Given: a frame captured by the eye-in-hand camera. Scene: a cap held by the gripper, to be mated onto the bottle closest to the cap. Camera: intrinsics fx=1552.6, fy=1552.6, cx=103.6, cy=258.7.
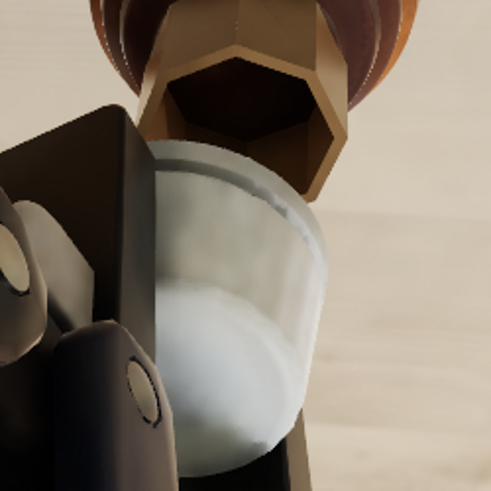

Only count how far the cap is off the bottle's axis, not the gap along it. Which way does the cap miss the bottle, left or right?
left
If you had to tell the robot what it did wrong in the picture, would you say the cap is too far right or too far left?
I'd say it's too far left.
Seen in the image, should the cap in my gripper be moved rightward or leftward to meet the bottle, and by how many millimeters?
Rightward, 4.7 mm
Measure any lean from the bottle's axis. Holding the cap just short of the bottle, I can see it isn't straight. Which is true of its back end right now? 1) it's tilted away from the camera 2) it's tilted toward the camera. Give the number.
1
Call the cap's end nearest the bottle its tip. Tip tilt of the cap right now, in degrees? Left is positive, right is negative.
-3°
